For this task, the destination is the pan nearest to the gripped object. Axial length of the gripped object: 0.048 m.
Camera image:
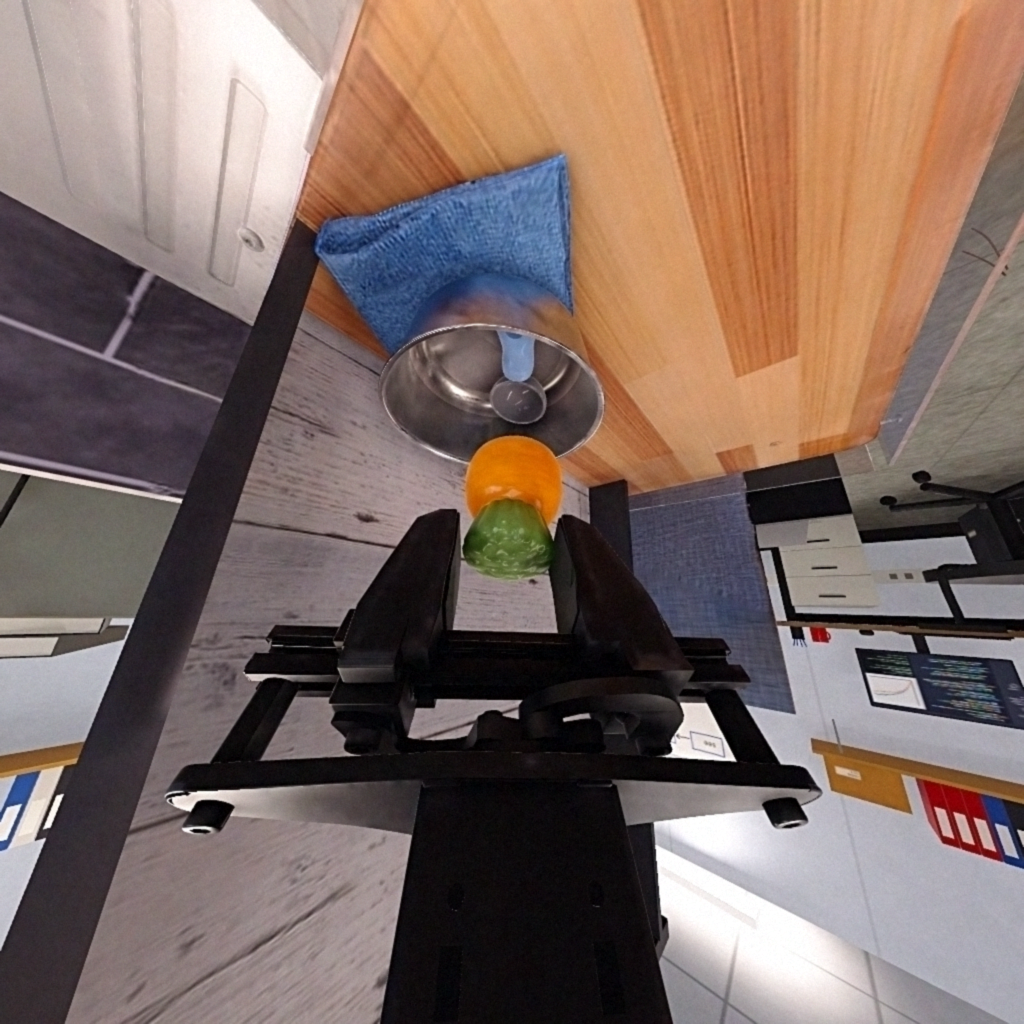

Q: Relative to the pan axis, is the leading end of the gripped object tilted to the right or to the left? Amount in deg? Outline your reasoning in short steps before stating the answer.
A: Leading end at (514, 468)
30 mm back along its center line: (512, 523)
If it were straight, that would be at (512, 536)
The difference has a component of 1.7 px to the left
At about 2.62 px/mm, that's 1.7 / 2.62 = 0.6 mm
Its back end leans asin(0.6 / 30) = 1° that way, so its leading end points to the right
Answer: Right, 1°
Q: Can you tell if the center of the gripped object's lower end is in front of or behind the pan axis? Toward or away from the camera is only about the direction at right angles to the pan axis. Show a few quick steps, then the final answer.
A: Leading end at (514, 468), pan at (494, 419)
Gap along the axis ≈ 39.4 mm
Pushed straight in, it lands at (517, 391)
Its miss has a component of 29.2 px toward the viewer
Scale that way ≈ 1.26 px/mm
Offset = 29.2 / 1.26 = 23.2 mm
Answer: In front
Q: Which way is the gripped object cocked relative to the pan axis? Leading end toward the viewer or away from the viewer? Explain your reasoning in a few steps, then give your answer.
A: If it were straight, the gripped object would be seen about 64° from end-on
It's seen about 42° from end-on
Its back end leans 64 - 42 = 22° toward the viewer, so its leading end points away from the viewer
Answer: Away
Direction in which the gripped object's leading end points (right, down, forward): [0.03, -0.76, 0.65]
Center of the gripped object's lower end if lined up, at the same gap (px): (490, 487)
